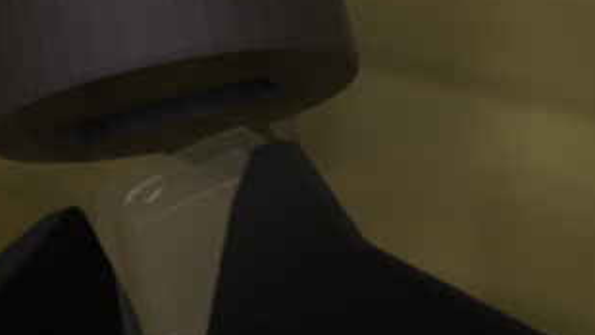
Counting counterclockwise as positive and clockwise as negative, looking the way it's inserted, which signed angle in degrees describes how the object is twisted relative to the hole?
15°
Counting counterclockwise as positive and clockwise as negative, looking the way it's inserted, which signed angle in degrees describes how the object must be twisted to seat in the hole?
-15°
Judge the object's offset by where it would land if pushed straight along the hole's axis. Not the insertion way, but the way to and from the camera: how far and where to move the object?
3.7 mm closer to the camera
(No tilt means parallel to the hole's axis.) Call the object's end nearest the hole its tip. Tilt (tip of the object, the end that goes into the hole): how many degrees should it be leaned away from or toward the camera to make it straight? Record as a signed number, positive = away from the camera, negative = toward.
-16°
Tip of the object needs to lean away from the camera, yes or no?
No
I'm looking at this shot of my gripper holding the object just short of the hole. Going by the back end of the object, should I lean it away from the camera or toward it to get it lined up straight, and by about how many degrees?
Away from the camera, 16°
